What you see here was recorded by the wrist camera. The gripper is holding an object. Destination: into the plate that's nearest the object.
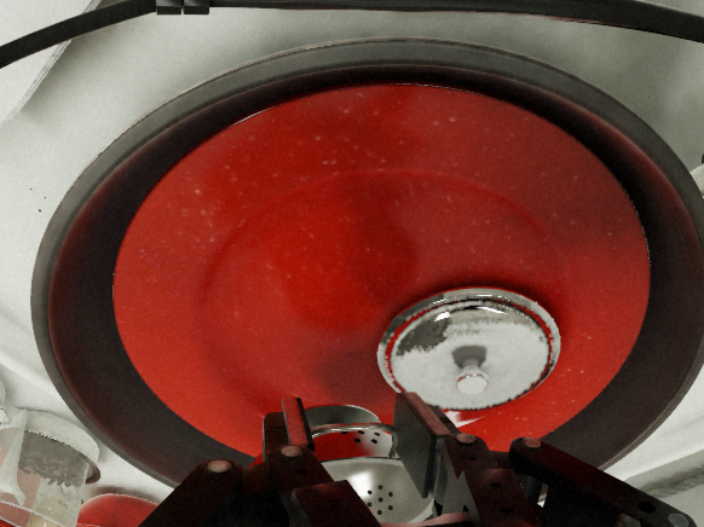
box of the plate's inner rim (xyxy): [121, 94, 643, 474]
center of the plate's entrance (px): (387, 359)

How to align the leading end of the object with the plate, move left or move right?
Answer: right

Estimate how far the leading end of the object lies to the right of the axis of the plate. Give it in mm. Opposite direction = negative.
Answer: -30
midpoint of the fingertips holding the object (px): (346, 420)

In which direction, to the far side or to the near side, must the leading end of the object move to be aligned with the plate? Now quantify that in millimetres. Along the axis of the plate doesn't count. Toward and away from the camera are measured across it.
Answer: 27 mm to the near side
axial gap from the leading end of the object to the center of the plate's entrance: 27 mm
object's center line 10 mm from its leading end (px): (326, 456)
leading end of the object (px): (324, 438)

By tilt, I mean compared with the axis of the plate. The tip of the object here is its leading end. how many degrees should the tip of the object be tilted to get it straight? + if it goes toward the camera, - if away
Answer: +2°

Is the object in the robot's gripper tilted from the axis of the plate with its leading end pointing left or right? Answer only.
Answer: left

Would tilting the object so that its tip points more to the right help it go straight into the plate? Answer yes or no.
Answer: yes
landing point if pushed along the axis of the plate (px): (326, 392)
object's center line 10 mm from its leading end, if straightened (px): (323, 456)
